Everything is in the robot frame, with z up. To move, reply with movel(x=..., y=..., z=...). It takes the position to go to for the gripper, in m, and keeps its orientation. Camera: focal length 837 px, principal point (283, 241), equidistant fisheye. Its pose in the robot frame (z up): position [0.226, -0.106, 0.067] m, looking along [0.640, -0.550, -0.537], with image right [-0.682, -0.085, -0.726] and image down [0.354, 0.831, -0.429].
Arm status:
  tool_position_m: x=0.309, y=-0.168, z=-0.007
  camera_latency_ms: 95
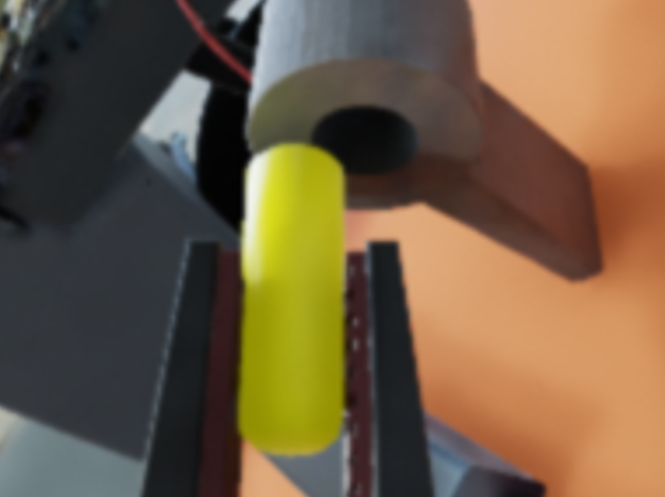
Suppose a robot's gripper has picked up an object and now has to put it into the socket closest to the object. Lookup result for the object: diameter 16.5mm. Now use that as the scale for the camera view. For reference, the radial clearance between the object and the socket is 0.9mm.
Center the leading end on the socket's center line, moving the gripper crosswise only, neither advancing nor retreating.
movel(x=0.297, y=-0.168, z=-0.011)
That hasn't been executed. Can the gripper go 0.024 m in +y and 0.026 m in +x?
movel(x=0.335, y=-0.144, z=-0.007)
